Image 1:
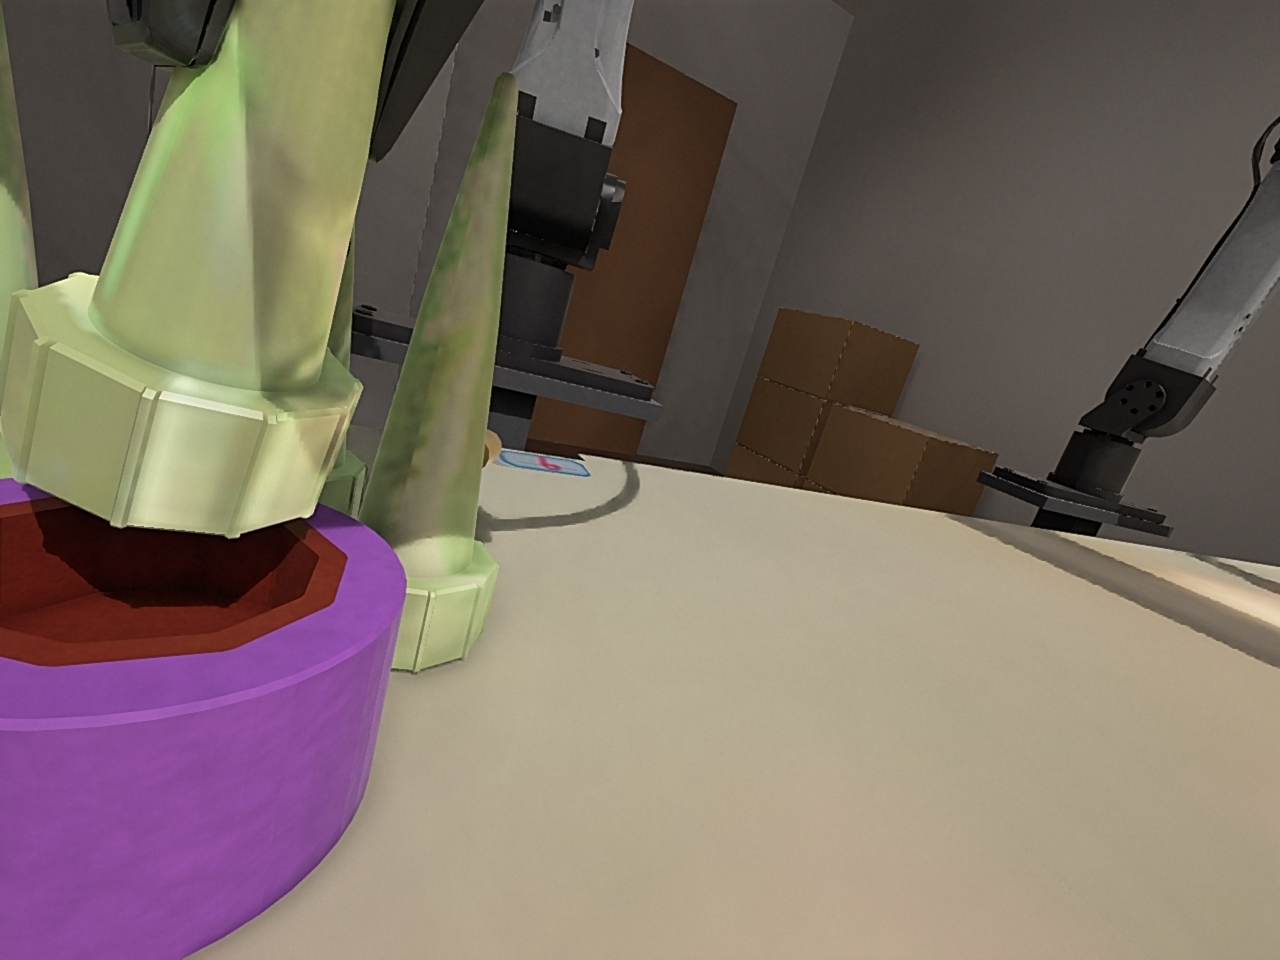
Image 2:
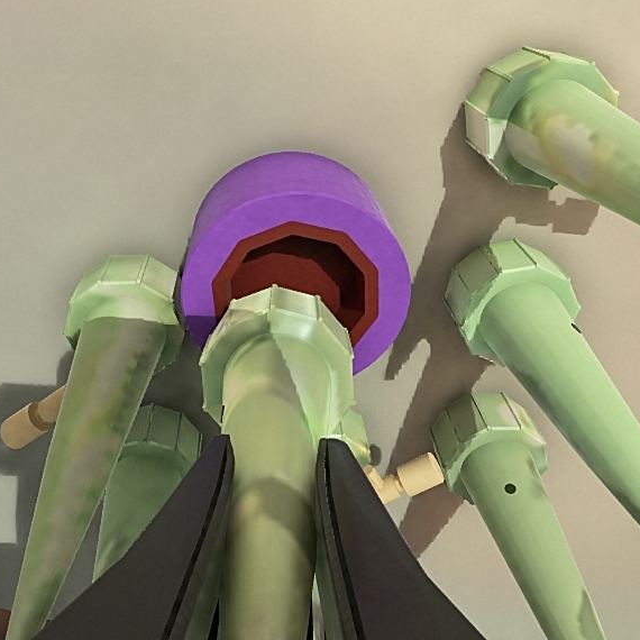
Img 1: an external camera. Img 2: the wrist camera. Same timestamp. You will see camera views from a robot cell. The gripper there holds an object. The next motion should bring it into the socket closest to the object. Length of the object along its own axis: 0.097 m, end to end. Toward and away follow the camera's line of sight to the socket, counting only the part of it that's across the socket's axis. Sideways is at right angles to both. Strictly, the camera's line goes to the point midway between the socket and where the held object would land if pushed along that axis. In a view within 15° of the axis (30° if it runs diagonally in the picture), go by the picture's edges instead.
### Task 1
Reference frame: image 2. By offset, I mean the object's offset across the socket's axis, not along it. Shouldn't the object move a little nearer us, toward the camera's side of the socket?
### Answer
Yes
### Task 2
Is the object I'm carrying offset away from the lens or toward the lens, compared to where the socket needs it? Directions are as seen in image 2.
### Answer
It's offset away from the lens.
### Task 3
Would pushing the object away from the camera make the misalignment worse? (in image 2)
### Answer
Yes
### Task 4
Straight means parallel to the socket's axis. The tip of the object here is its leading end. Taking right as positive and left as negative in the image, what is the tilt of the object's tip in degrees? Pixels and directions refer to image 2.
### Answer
2°
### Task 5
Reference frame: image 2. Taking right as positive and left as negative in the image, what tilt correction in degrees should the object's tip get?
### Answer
-2°
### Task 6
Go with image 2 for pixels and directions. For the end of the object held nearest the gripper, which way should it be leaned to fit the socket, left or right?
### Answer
right
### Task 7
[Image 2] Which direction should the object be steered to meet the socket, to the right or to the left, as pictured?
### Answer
It should be steered to the right.
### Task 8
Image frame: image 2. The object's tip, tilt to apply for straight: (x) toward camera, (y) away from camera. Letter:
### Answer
x
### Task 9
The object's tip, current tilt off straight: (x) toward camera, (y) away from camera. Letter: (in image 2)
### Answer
y
